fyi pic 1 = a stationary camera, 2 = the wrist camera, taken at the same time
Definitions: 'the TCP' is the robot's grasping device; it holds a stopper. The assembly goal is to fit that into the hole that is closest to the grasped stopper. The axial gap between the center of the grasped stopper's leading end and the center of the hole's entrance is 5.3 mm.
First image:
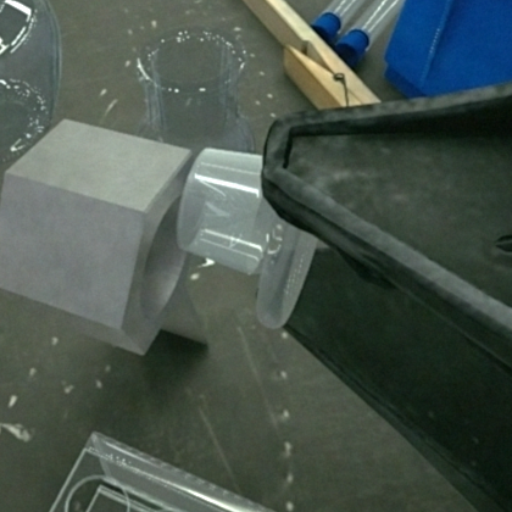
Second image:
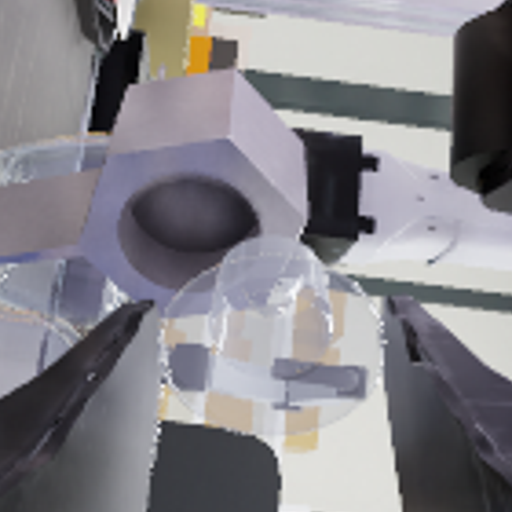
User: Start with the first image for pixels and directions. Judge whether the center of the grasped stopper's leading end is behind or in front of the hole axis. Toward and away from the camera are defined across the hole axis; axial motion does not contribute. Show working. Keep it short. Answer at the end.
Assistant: The first image: leading end at (196, 199), hole at (167, 257)
The second image: leading end at (270, 278), hole at (189, 235)
Let g be the gap along the axis, d the offset away from the first image's camera, and s the offset downward in the first image
s ≈ -12.9 mm
In the first image it looks 1.9 mm out along the axis: 0.96 g + 0.28 d + 0.01 s = 1.9
In the second image it looks 16.3 mm across the axis (right is positive): -0.78 d - 0.62 s = 16.3
Solving: g = 5.2 mm, d = -10.6 mm
Final answer: In front
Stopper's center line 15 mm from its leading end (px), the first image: (271, 219)
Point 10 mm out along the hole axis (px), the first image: (211, 271)
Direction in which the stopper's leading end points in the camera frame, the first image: [-0.91, -0.28, 0.32]
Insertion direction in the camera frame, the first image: [-0.90, -0.30, 0.31]
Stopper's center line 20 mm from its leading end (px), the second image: (271, 349)
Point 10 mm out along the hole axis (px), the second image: (185, 266)
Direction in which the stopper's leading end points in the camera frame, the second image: [0.04, -0.55, 0.83]
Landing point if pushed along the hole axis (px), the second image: (270, 262)
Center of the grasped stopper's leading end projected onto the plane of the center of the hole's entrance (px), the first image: (171, 192)
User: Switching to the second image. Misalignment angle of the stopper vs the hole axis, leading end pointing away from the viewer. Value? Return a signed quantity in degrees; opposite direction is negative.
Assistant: 0
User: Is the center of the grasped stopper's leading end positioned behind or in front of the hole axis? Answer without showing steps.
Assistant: Behind
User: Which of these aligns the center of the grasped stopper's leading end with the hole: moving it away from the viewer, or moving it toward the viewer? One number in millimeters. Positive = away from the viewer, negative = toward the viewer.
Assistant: -4.9
